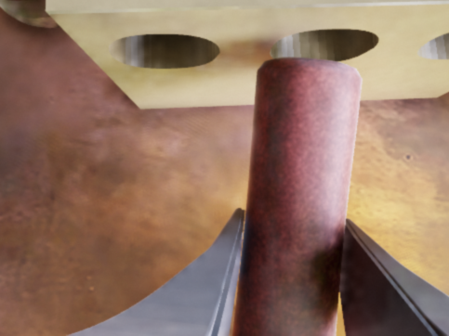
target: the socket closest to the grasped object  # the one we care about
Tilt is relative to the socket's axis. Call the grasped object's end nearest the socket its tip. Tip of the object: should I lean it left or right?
Left.
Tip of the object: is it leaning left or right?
Right.
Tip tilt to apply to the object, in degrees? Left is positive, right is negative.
+10.5°
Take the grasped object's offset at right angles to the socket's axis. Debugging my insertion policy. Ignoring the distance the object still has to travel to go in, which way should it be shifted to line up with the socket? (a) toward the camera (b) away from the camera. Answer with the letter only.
b
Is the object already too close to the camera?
Yes
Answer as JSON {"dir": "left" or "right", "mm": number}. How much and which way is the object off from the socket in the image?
{"dir": "left", "mm": 4.6}
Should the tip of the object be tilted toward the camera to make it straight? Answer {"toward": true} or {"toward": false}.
{"toward": false}
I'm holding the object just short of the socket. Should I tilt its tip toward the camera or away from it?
Away from the camera.
